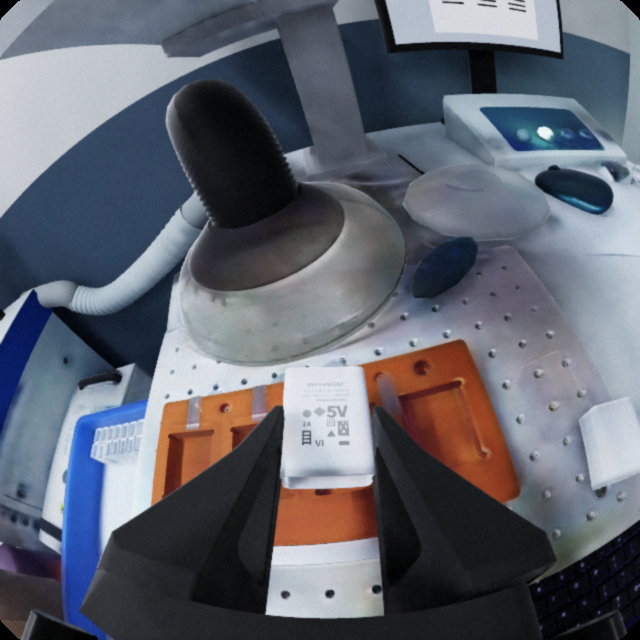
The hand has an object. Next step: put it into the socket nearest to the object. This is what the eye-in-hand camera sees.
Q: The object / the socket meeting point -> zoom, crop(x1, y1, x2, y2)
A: crop(230, 350, 450, 570)
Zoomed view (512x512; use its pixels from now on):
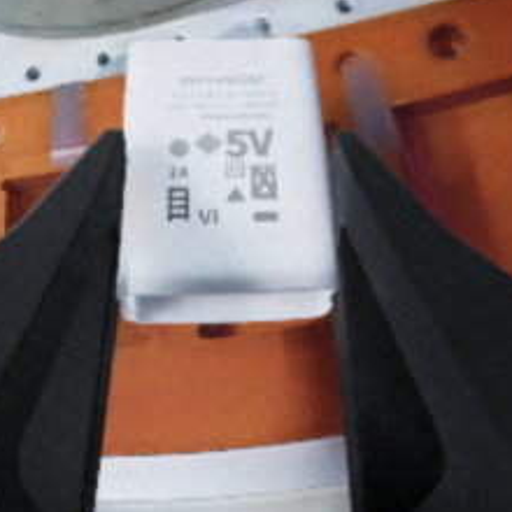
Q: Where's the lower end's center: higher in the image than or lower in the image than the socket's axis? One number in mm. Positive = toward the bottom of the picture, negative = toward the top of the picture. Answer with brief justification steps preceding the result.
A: Lower end at [222, 203], socket at [271, 228]
Gap along the axis ≈ 30.3 mm
Pushed straight in, it lands at [253, 243]
Its miss has a component of 12.9 px toward the bottom of the picture
Scale that way ≈ 4.17 px/mm
Offset = 12.9 / 4.17 = 3.1 mm
Answer: 3.1
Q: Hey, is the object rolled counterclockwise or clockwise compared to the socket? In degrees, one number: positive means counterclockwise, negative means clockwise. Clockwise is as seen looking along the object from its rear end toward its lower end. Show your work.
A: Across its lower end, its midline runs from [134, 204] to [309, 200]
Matched to the socket, that would run from [134, 210] to [308, 195]
So it's rolled about 4° clockwise
Answer: -4
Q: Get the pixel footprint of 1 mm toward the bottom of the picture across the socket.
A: 4.2
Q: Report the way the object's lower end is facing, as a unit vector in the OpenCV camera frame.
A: [0.00, 0.68, 0.74]
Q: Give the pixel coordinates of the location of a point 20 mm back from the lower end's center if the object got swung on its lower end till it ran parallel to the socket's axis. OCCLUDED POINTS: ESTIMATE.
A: [193, 167]
